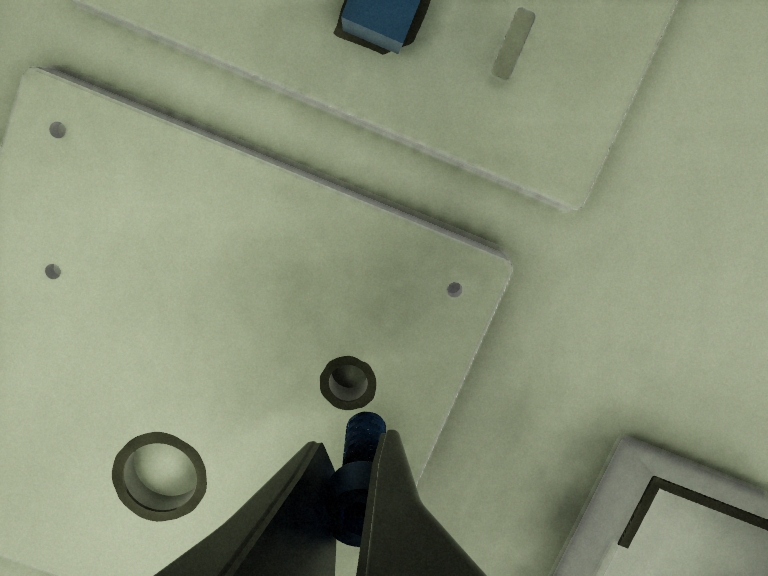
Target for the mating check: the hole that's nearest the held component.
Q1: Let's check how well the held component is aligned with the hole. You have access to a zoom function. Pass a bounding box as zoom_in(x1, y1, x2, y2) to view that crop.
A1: zoom_in(260, 320, 480, 540)
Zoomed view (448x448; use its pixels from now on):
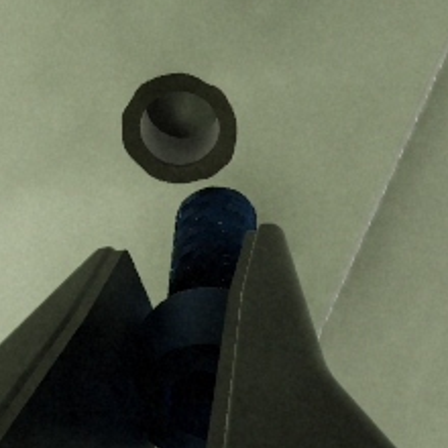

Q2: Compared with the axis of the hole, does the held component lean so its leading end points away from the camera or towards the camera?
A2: Towards

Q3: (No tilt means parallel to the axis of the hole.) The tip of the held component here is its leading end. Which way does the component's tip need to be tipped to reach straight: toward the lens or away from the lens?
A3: Away from the lens, by 11°.

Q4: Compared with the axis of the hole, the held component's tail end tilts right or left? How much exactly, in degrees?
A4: 0°

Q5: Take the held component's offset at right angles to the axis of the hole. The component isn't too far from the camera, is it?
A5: Yes, it is.

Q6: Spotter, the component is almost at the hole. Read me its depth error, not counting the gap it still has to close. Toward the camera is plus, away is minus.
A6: -5 mm

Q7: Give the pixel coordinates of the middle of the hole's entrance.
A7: x=179, y=129

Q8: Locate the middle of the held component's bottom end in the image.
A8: x=216, y=217

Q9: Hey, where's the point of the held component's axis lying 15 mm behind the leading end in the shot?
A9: x=210, y=308

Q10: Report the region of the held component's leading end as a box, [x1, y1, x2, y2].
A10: [175, 183, 256, 251]

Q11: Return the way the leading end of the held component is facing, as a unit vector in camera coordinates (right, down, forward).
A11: [0.01, -0.38, 0.92]

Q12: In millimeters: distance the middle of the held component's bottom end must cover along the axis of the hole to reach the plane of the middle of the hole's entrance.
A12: 12 mm

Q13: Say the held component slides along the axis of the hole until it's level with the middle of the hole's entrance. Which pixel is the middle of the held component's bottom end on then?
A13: x=218, y=174

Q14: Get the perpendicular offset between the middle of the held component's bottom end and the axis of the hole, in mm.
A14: 7
